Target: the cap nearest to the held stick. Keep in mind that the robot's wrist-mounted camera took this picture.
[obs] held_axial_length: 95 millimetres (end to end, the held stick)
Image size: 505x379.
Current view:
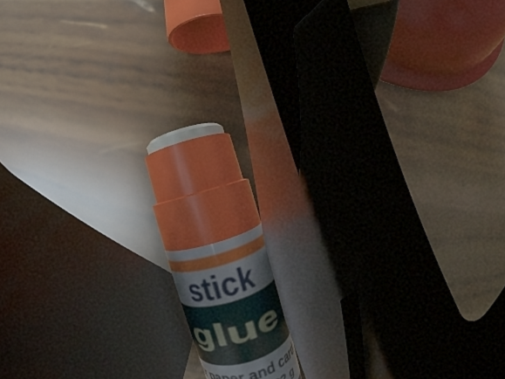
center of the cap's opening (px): (212, 36)
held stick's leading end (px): (183, 134)
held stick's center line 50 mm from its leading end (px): (235, 311)
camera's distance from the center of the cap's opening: 9.6 cm
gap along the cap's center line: 28 mm
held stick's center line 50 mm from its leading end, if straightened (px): (204, 317)
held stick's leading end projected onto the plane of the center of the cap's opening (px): (174, 40)
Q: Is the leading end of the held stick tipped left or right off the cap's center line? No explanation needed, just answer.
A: left
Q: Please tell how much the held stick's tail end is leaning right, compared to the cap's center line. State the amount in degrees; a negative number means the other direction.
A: 10
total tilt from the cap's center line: 10 degrees
